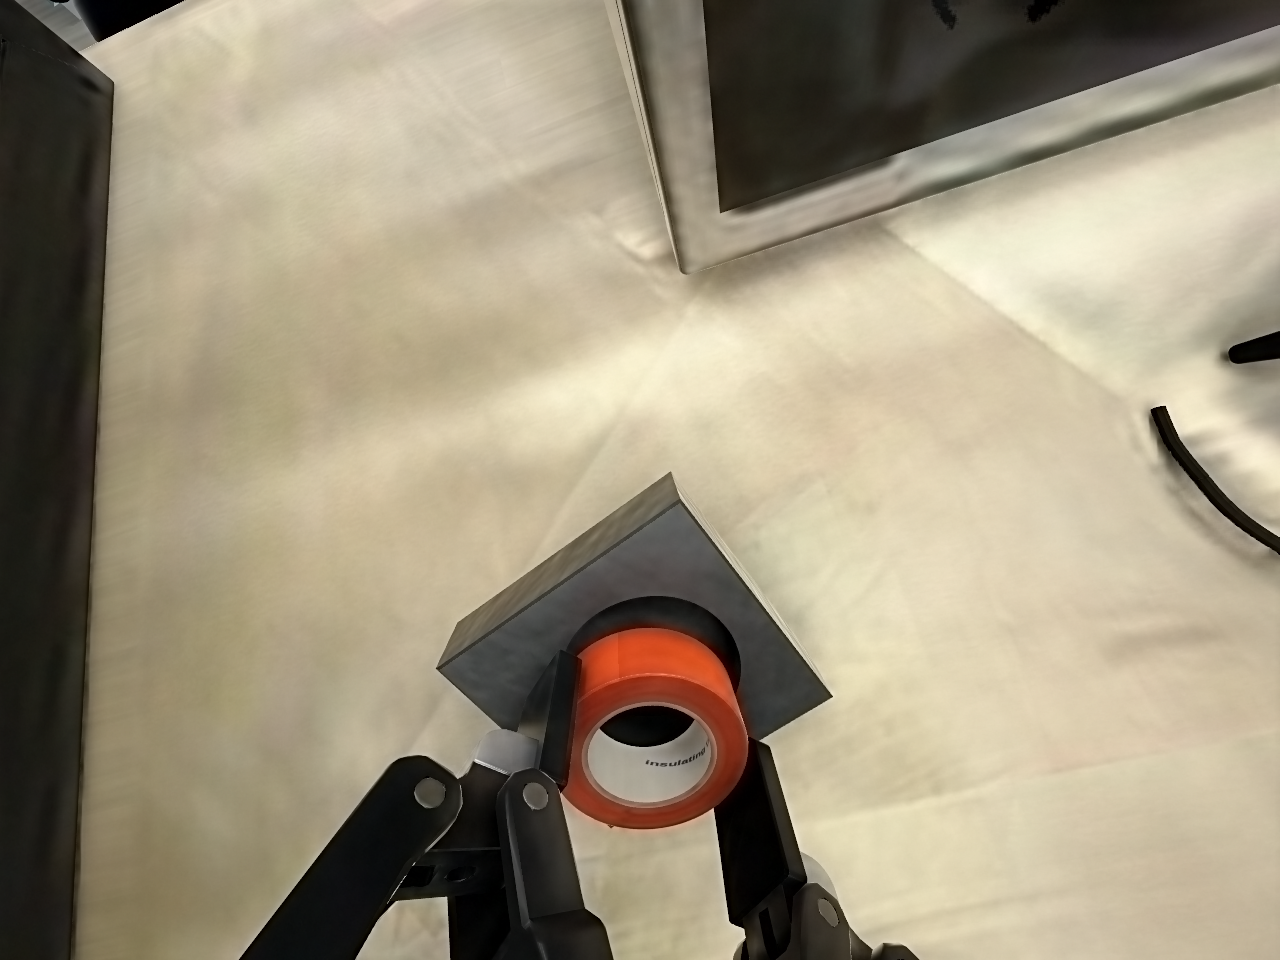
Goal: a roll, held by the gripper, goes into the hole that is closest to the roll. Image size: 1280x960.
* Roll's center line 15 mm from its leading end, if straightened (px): (648, 744)

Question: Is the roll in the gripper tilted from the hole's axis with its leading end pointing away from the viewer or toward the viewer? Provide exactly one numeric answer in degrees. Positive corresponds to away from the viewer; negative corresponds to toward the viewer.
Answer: 0
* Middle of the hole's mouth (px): (652, 675)
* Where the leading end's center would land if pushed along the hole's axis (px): (644, 693)

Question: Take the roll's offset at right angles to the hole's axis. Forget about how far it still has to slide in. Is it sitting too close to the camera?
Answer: No

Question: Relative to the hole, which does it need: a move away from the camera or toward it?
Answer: toward
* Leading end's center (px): (644, 703)
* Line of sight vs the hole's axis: 40 degrees
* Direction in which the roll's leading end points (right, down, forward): [-0.06, -0.32, 0.94]
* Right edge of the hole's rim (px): (742, 665)
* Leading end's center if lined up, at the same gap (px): (653, 684)
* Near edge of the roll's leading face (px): (637, 627)
